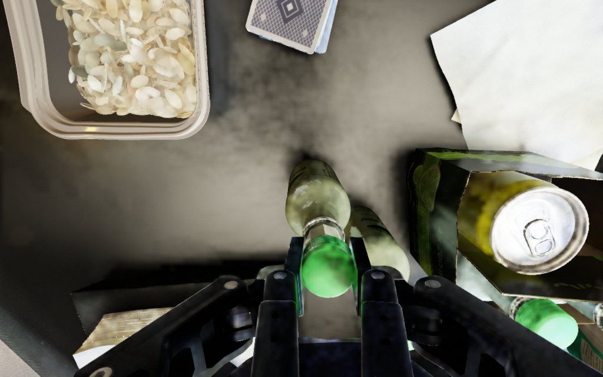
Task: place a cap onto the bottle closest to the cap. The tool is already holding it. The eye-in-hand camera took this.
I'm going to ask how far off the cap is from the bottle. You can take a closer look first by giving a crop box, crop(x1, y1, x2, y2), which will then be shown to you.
crop(280, 210, 380, 310)
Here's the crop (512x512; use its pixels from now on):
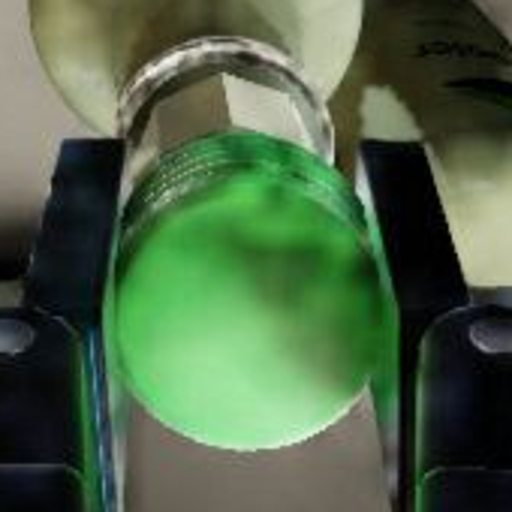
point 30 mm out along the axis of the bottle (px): [265, 375]

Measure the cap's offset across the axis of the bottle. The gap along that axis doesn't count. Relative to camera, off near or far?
Far

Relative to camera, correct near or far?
Near
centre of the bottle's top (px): [235, 216]
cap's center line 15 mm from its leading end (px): [245, 313]
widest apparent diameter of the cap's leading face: 258 px
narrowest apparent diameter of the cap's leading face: 245 px

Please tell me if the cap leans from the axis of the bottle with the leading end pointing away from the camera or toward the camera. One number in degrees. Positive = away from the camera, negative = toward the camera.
8
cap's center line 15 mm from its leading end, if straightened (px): [258, 333]
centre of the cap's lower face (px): [243, 253]
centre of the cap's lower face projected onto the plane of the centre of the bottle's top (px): [237, 221]
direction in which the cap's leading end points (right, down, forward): [0.07, -0.14, 0.99]
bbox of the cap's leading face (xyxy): [115, 129, 373, 375]
